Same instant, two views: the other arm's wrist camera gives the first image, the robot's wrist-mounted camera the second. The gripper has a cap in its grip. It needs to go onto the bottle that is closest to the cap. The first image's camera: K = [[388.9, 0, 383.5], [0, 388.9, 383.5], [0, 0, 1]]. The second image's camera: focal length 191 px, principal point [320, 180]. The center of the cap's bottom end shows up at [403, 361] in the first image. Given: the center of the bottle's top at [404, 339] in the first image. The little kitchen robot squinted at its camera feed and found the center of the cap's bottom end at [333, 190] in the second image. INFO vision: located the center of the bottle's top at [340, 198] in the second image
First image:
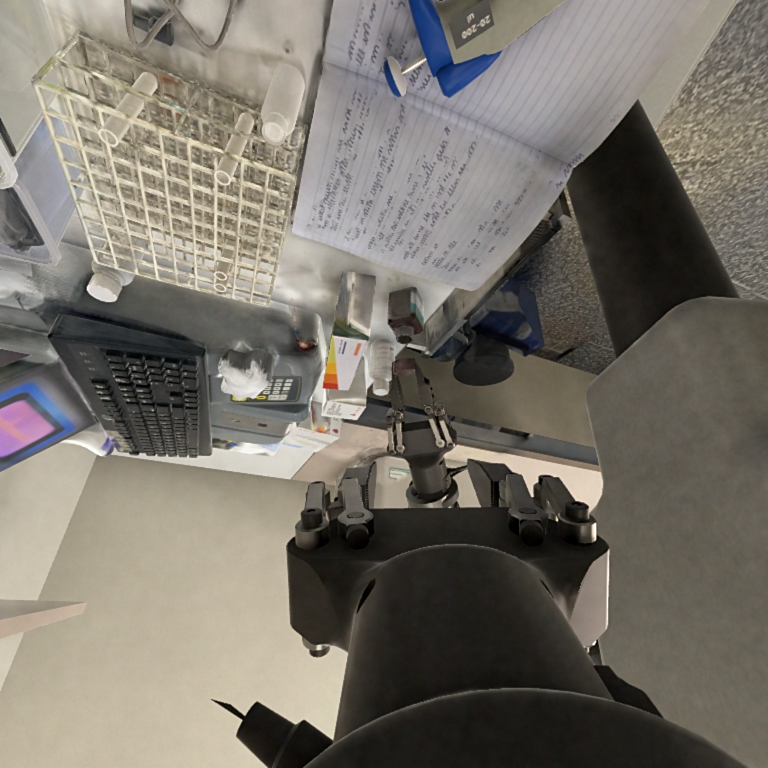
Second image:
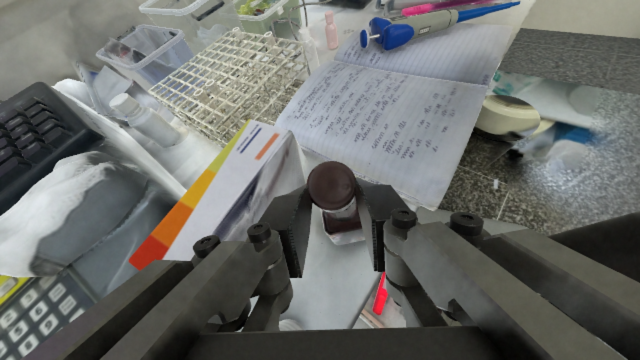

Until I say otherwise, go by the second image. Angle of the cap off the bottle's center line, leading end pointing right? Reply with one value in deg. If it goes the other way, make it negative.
-0.3
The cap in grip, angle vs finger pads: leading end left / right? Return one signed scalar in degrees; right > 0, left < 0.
0.7
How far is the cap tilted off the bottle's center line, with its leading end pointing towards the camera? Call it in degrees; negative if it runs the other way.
-14.6
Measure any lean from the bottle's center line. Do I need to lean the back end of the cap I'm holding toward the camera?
No.
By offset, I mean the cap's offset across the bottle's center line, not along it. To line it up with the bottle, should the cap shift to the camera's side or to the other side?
the other side
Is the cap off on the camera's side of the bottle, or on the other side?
the camera's side
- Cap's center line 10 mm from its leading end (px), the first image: [404, 369]
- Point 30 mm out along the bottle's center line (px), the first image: [404, 359]
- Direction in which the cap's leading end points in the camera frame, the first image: [-0.08, -0.96, 0.26]
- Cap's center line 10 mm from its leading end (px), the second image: [332, 186]
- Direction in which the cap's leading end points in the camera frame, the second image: [0.13, 0.25, 0.96]
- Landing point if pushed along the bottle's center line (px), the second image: [338, 206]
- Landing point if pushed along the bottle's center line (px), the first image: [404, 342]
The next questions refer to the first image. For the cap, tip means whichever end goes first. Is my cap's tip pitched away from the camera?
No.
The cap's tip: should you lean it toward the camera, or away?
away
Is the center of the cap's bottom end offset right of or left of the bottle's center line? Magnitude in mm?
0.5 mm left
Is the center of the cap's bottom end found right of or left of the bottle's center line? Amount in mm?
0.5 mm left
